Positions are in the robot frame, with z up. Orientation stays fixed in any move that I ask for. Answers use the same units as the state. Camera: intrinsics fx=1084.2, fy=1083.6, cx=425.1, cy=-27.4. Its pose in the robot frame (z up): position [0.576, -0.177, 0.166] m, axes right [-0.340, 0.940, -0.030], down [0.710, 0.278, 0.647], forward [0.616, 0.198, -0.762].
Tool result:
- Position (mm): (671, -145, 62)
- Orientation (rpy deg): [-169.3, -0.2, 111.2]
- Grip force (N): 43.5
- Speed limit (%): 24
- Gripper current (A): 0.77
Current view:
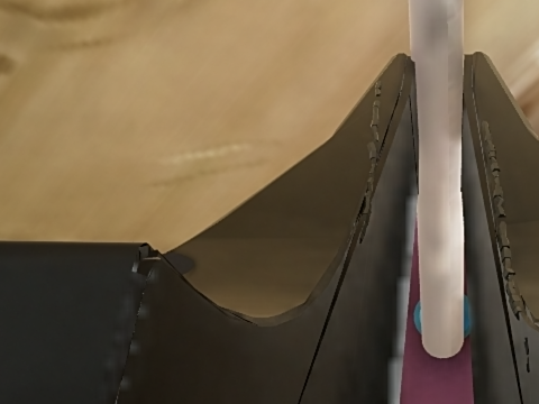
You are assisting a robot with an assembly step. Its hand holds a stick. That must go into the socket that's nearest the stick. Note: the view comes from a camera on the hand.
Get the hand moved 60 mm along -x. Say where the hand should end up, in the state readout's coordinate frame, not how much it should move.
(611, -145, 62)

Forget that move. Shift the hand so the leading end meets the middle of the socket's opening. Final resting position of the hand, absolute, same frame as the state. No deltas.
(673, -144, 56)
